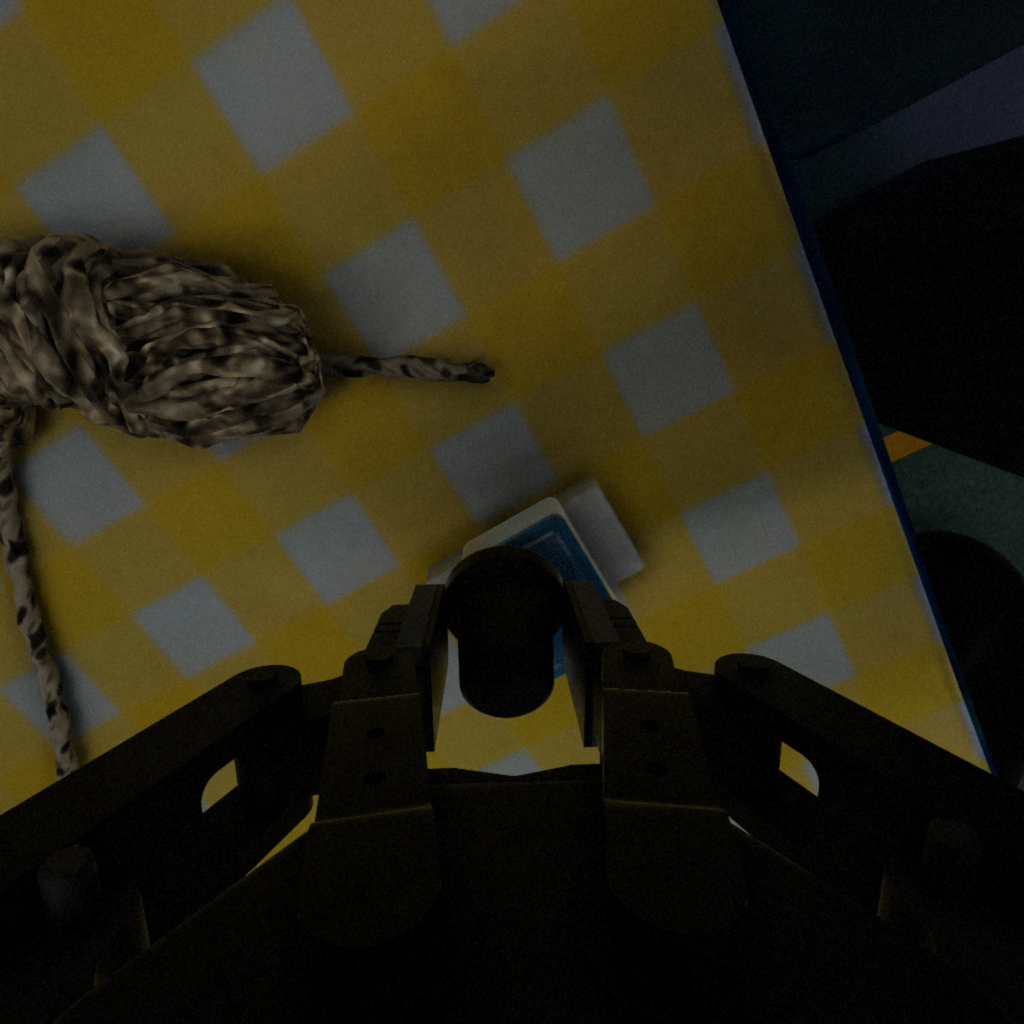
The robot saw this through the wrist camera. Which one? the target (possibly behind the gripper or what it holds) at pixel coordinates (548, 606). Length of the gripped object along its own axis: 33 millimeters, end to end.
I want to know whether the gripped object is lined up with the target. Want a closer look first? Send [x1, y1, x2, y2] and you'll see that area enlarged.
[330, 360, 760, 790]
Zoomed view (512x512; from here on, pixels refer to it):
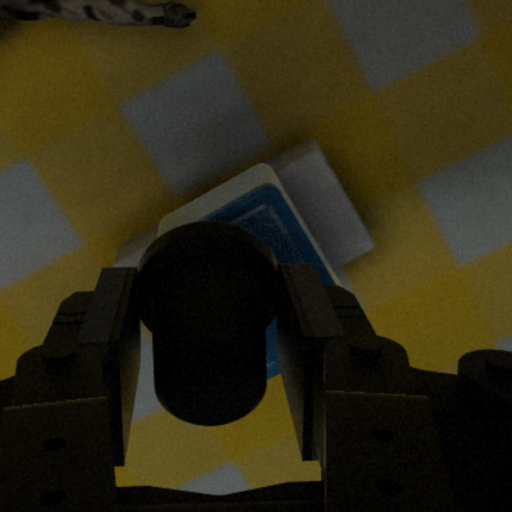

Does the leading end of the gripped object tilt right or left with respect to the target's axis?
Right

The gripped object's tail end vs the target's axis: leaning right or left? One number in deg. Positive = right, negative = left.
-2

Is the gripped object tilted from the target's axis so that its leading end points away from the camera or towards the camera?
Towards

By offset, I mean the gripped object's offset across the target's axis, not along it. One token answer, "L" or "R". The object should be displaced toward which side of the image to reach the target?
R

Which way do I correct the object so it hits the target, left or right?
right

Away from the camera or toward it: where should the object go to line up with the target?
Away from it

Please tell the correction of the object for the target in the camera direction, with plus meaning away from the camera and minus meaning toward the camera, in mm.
+7.5 mm

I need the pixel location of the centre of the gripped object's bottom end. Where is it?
(207, 278)

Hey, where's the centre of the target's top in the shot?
(259, 292)

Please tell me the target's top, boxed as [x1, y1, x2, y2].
[149, 182, 364, 392]

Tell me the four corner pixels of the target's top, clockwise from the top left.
(149, 252), (274, 182), (364, 331), (246, 392)

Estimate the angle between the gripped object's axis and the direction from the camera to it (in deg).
37

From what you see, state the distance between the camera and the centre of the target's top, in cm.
17.4 cm

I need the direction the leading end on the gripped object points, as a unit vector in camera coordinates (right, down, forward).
[-0.03, -0.50, 0.86]

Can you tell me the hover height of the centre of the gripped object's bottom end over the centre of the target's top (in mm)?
4.5

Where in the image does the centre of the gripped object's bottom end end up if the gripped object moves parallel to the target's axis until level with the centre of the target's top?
(207, 269)

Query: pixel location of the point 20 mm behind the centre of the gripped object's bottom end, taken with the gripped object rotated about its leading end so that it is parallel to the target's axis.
(210, 326)
